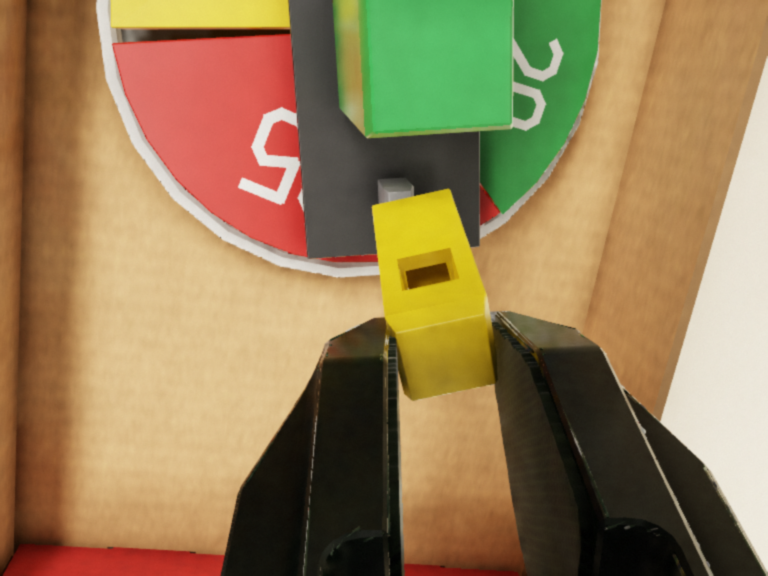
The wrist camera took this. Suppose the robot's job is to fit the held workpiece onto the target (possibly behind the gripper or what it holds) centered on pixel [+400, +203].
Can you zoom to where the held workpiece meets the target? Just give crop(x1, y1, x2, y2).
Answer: crop(310, 120, 520, 330)
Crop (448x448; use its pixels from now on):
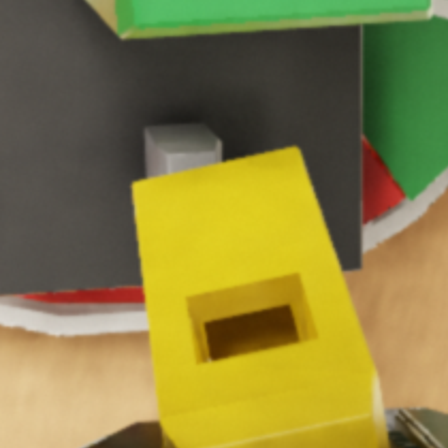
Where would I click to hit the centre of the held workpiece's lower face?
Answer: [230, 237]
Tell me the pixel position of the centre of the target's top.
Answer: [192, 177]
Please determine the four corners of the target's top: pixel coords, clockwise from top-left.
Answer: [162, 150], [221, 146], [222, 204], [164, 208]
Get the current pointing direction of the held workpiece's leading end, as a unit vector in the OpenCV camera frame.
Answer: [-0.06, -0.51, 0.86]
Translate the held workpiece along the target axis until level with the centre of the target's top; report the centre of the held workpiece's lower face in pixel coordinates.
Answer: [190, 182]
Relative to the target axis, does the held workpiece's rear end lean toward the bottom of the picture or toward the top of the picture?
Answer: Down
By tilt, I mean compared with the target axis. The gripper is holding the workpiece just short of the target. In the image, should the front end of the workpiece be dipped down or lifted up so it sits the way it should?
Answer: down
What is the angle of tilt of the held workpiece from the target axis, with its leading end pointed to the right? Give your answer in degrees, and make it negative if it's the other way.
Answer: 3
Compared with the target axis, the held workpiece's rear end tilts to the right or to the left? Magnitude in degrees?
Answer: Left, 3 degrees
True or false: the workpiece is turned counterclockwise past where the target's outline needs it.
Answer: True
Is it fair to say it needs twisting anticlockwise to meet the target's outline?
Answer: No
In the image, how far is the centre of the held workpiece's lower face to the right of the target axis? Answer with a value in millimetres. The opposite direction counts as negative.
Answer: -0.2
